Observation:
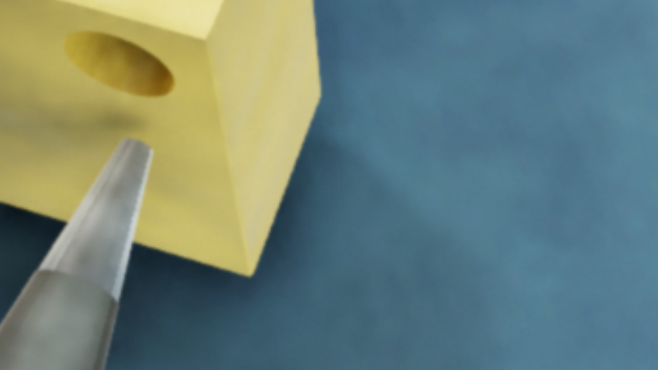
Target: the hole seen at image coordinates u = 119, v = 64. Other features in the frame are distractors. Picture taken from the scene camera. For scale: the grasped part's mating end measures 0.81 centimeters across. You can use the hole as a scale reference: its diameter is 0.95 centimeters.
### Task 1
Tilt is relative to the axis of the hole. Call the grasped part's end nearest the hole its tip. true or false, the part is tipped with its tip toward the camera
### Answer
true
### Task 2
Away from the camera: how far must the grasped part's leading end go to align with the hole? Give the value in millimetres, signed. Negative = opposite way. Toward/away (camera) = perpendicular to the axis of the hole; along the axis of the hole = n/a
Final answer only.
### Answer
-8.0
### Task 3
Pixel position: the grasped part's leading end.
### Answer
[137, 146]
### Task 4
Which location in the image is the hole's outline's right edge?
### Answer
[173, 88]
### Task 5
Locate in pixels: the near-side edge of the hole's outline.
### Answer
[128, 41]
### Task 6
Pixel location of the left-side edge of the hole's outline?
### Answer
[63, 40]
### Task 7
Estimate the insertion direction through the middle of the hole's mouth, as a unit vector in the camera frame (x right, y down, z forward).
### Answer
[0.30, -0.79, 0.54]
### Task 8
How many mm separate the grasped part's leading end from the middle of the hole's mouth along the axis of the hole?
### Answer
2.5 mm
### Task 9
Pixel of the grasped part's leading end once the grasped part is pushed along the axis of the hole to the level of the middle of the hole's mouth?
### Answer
[148, 120]
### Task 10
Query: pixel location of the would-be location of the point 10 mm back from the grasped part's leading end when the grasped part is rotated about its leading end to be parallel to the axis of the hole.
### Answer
[90, 254]
